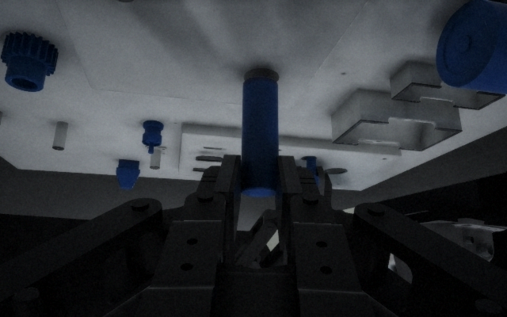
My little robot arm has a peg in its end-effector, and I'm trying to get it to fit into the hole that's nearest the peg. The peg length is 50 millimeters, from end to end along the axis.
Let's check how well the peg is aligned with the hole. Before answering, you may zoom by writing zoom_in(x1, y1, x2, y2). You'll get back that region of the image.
zoom_in(130, 0, 330, 200)
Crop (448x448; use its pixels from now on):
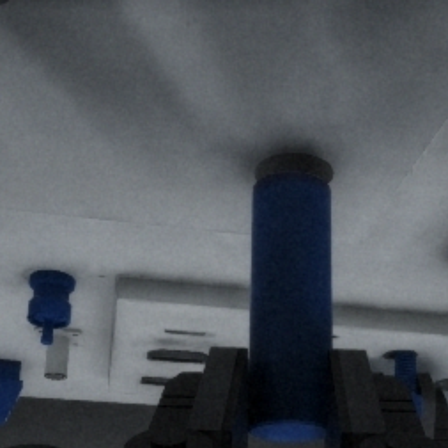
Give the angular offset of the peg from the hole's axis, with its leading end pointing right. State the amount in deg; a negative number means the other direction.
0
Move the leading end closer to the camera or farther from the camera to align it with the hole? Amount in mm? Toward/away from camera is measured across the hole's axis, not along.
5.8 mm farther
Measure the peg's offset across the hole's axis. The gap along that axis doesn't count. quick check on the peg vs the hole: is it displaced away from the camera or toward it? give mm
toward the camera, 5.8 mm
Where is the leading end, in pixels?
[291, 189]
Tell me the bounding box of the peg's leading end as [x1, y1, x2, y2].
[252, 169, 330, 208]
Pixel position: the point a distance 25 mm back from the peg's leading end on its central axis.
[290, 305]
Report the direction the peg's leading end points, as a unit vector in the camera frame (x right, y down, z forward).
[0.02, -0.95, 0.30]
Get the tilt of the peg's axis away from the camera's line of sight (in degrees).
61
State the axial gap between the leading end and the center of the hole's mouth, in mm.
6.8
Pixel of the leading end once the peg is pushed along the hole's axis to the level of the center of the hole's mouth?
[291, 160]
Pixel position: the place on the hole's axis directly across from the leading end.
[293, 203]
